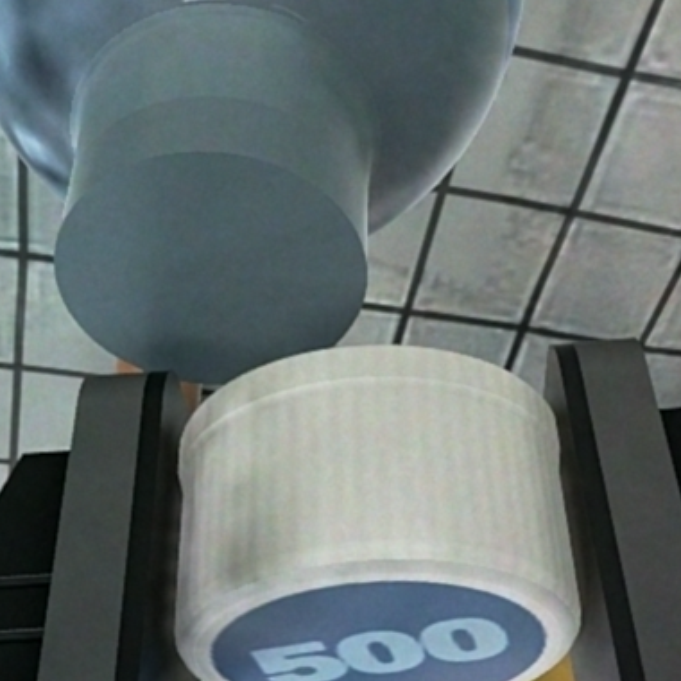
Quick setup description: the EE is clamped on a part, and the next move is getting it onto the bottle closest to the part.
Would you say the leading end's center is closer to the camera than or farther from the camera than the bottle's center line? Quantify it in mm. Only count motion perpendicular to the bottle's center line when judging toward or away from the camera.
12.2 mm farther
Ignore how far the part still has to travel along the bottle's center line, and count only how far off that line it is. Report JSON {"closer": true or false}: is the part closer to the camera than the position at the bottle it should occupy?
{"closer": false}
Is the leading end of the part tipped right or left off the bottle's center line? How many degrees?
1° left
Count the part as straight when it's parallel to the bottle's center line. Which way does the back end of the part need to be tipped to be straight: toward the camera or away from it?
The back end needs to be tipped toward the camera.
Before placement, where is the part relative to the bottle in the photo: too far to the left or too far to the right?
It's too far to the right.
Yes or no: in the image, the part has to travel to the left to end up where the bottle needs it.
Yes
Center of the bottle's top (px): (212, 278)
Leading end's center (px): (370, 452)
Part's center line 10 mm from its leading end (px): (375, 564)
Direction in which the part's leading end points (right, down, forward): [-0.05, -0.77, 0.64]
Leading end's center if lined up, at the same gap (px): (204, 343)
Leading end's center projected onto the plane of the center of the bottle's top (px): (368, 386)
